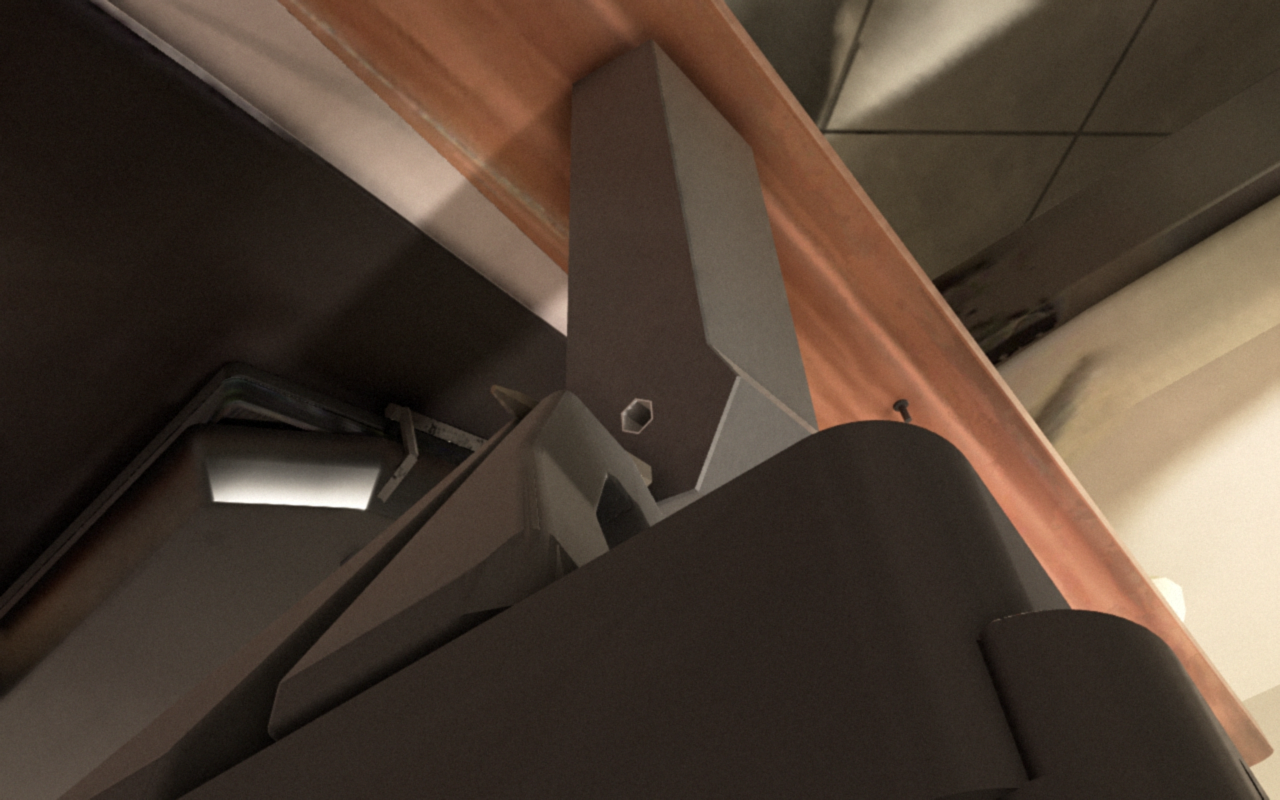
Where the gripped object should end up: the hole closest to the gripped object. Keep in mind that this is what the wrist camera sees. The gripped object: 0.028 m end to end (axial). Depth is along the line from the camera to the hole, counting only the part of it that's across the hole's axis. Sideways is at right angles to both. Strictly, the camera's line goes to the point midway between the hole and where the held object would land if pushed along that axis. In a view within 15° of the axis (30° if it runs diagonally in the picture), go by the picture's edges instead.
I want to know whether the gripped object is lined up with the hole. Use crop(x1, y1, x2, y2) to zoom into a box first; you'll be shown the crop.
crop(480, 380, 750, 650)
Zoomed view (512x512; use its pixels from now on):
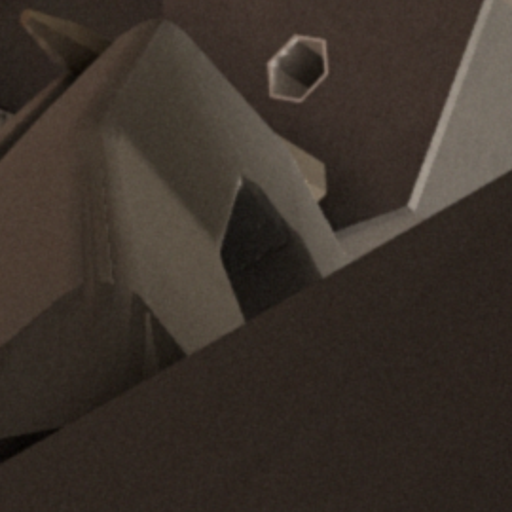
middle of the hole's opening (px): (297, 68)
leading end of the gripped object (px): (302, 187)
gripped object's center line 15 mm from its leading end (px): (162, 101)
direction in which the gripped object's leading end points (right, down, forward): [0.60, 0.42, 0.68]
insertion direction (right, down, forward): [0.56, 0.39, 0.73]
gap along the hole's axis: 3.0 mm
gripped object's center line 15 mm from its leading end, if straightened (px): (170, 107)
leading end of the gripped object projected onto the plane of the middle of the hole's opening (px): (327, 202)
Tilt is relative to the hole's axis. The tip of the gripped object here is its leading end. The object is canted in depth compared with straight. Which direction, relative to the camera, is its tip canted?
Toward the camera
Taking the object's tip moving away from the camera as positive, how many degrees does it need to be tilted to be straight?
4°
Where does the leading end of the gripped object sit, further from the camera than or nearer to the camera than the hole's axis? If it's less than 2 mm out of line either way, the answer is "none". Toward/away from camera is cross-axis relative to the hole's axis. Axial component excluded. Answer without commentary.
nearer
